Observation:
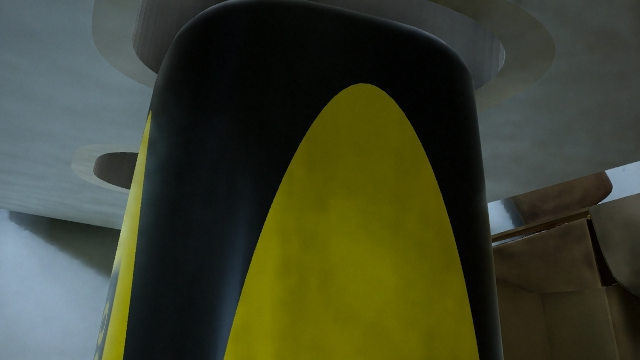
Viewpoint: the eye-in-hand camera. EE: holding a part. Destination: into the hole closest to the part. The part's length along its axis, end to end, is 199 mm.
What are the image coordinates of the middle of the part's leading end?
(310, 52)
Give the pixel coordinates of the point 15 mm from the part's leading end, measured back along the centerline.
(297, 246)
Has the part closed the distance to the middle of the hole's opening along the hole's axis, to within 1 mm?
Yes
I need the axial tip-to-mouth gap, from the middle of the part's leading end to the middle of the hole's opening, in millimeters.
0.2 mm
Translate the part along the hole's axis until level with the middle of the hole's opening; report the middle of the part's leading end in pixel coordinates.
(310, 50)
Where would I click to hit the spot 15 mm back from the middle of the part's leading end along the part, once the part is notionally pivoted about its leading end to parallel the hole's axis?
(283, 245)
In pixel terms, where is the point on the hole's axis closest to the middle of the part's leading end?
(308, 63)
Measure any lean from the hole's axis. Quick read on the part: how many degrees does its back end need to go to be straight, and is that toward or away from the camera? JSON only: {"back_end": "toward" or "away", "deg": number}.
{"back_end": "away", "deg": 2}
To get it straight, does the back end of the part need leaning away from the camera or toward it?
Away from the camera
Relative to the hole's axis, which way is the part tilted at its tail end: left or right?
Right
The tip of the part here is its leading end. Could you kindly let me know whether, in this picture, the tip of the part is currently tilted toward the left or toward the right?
The tip is tilted toward the left.
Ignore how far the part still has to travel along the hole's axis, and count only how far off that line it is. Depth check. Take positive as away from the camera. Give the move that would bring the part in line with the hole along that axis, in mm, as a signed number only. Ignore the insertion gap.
+2.0
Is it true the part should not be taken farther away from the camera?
No
